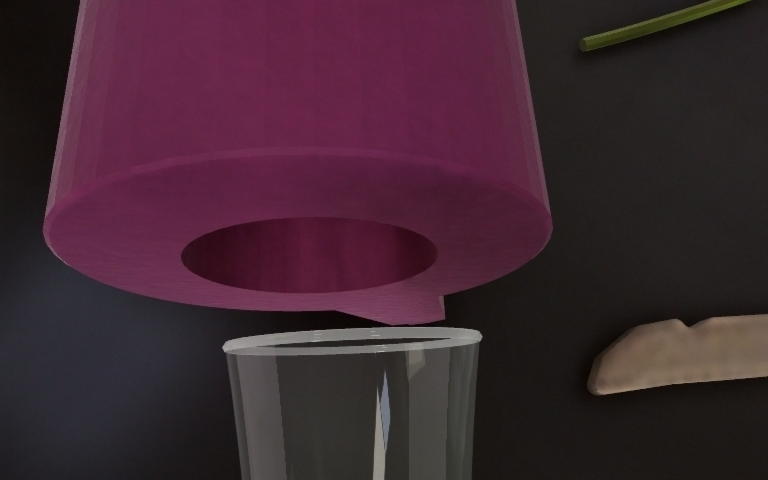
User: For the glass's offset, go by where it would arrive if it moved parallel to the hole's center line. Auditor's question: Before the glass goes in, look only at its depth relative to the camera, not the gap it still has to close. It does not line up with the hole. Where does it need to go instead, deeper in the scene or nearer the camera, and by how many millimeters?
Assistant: Deeper in the scene, 4.8 mm
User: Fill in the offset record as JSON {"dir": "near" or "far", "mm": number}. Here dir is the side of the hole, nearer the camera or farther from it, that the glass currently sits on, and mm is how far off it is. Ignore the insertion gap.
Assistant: {"dir": "near", "mm": 4.8}
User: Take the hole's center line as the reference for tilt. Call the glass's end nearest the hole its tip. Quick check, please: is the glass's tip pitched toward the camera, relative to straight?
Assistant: Yes
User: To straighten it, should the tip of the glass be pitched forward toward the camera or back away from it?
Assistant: The tip should be pitched back away from the camera.
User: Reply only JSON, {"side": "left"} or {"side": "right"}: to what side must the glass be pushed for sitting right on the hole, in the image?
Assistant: {"side": "left"}
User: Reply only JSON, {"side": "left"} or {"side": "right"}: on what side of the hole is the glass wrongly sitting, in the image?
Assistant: {"side": "right"}
